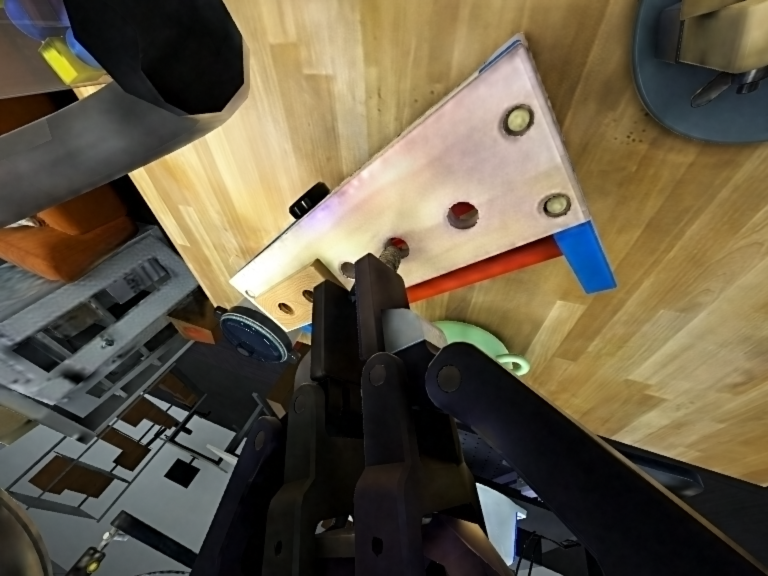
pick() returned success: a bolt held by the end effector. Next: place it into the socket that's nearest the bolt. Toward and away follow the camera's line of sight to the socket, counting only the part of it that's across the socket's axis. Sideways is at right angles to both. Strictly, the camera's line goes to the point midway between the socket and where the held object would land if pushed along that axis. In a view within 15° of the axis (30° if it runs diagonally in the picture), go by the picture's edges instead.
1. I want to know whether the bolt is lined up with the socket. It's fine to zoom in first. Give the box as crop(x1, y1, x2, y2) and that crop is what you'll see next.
crop(330, 200, 430, 300)
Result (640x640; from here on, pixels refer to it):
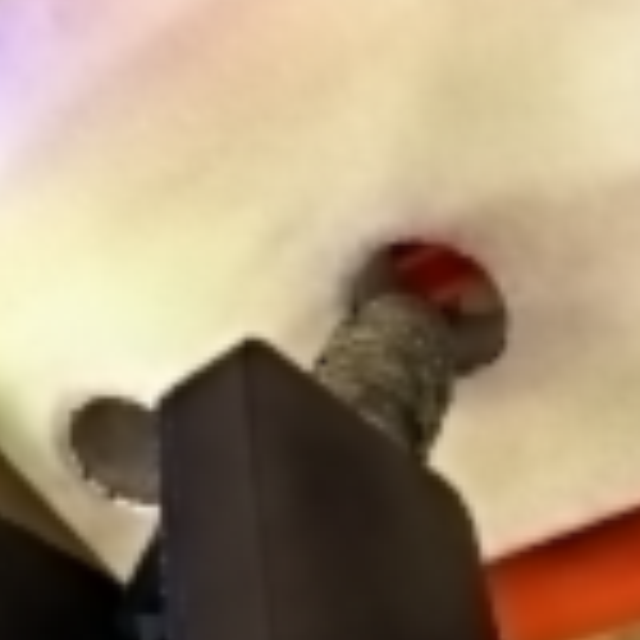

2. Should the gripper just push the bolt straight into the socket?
No. Swing the bolt's rear end 15° to the far side, pivoting on its leading end. Then push it straight in.

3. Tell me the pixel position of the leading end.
[406, 334]

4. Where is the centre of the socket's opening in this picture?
[427, 311]

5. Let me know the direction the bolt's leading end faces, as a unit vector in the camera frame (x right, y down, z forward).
[0.21, -0.49, 0.85]

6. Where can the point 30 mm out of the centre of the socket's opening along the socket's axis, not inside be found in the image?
[310, 529]

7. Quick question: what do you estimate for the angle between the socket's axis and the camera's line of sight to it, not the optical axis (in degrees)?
39°

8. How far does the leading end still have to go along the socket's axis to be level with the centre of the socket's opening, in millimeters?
4 mm

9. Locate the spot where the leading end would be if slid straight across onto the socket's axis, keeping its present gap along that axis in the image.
[413, 338]

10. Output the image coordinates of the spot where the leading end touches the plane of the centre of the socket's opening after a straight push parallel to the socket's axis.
[421, 307]
